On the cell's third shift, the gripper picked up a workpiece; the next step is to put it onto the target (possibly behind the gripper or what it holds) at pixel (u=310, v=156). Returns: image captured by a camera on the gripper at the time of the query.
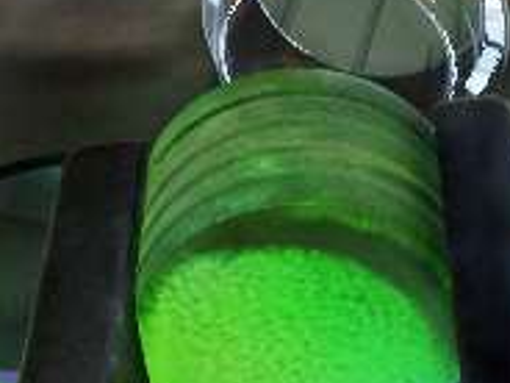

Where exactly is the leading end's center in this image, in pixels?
(299, 196)

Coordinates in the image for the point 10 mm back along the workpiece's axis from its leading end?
(300, 278)

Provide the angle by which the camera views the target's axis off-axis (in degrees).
39

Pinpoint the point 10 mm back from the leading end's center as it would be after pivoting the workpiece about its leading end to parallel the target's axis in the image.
(272, 277)

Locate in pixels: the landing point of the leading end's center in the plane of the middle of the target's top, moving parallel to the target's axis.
(311, 158)

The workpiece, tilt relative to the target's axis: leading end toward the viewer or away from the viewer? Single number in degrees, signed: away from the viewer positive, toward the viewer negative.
4

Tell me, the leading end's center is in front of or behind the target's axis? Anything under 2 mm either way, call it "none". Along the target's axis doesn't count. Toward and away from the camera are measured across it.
none
